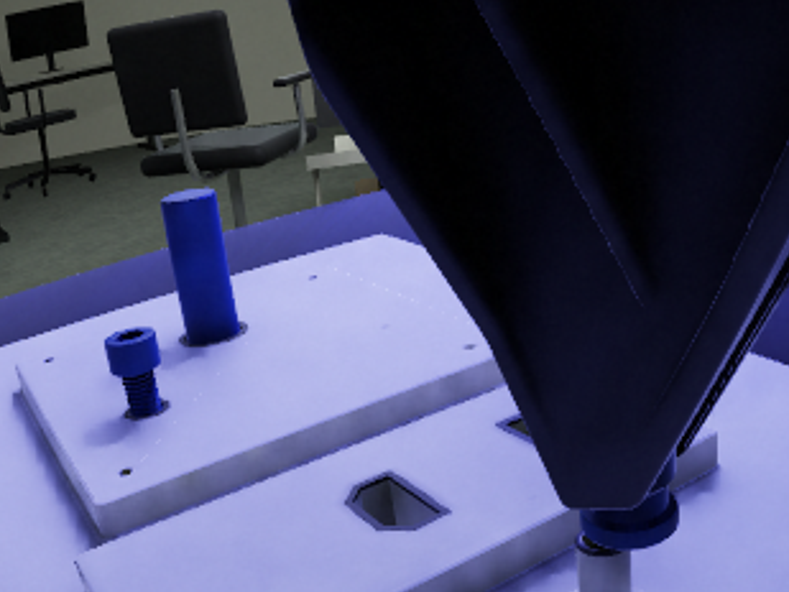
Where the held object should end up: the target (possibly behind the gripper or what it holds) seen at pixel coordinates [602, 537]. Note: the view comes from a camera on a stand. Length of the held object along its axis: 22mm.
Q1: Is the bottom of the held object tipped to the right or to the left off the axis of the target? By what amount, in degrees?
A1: right, 1°
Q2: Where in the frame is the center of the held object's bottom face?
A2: (629, 523)
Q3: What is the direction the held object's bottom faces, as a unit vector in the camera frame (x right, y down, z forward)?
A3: [0.07, 0.91, 0.42]
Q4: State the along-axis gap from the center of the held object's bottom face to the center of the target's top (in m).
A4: 0.0022 m
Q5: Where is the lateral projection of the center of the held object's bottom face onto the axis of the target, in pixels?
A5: (602, 525)
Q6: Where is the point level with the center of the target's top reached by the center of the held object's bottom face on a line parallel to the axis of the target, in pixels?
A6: (630, 536)
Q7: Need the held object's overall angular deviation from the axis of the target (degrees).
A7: 1°
